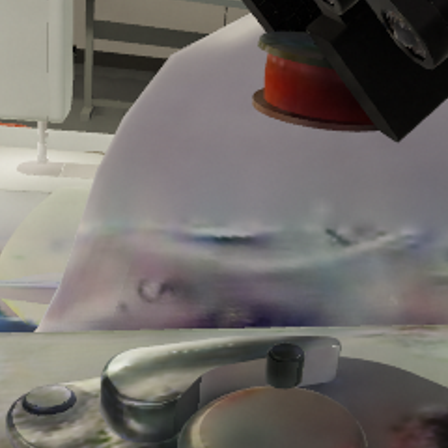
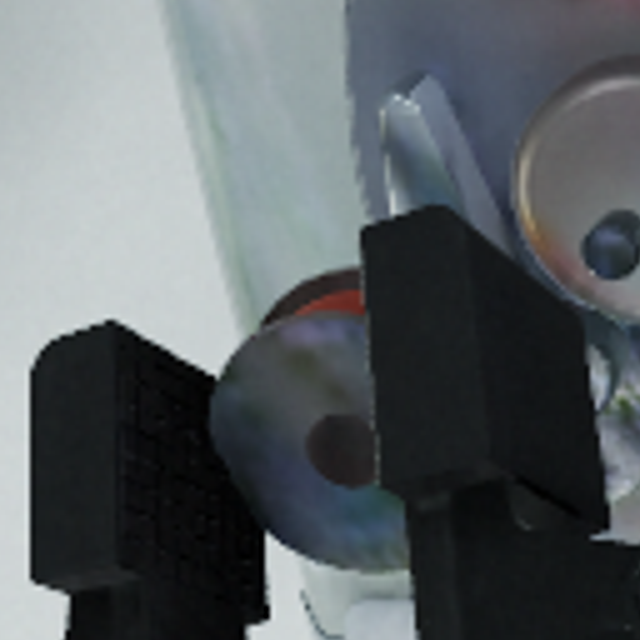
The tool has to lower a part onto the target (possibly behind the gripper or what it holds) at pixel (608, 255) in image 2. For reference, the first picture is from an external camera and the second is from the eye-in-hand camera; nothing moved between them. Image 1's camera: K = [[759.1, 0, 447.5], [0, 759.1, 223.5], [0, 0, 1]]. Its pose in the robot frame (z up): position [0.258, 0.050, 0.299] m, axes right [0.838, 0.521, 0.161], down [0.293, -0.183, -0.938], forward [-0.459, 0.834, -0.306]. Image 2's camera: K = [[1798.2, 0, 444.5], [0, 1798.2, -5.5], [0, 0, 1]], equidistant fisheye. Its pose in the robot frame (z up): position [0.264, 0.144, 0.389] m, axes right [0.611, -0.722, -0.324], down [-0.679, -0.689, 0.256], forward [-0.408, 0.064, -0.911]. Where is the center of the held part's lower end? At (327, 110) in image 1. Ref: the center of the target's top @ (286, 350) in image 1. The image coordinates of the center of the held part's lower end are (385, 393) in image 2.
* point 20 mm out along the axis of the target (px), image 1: (299, 223)
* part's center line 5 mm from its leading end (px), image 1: (331, 76)
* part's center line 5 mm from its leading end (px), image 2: (366, 426)
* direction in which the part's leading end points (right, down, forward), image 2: [0.25, -0.28, 0.93]
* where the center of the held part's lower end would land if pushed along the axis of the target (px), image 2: (520, 222)
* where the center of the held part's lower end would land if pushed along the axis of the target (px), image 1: (303, 325)

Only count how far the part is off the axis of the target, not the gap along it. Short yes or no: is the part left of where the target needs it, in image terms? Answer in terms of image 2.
Yes

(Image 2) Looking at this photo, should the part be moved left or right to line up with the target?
It should be moved right.

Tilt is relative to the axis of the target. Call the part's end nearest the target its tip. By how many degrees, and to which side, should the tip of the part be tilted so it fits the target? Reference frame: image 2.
4° to the right

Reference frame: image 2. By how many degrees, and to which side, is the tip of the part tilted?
4° to the left
